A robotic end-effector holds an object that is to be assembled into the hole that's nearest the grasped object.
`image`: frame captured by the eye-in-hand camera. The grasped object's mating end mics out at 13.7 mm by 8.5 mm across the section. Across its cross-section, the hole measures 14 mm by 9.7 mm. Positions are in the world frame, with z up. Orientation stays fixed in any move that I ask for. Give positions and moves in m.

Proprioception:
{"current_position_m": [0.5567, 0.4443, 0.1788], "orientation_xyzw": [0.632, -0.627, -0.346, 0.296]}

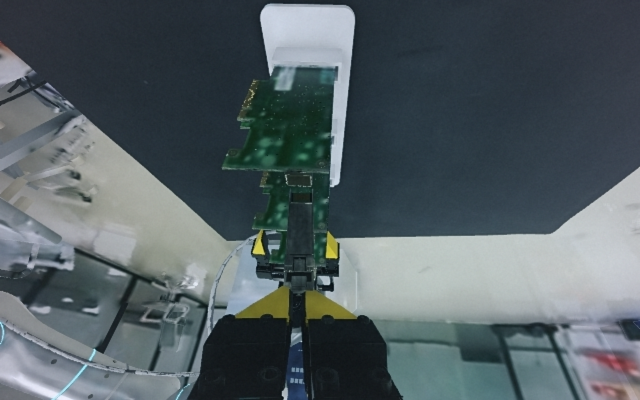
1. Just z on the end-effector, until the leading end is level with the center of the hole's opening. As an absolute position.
[0.5567, 0.4443, 0.1709]
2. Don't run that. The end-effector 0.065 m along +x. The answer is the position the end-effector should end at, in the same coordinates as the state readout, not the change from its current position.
[0.6217, 0.4443, 0.1788]
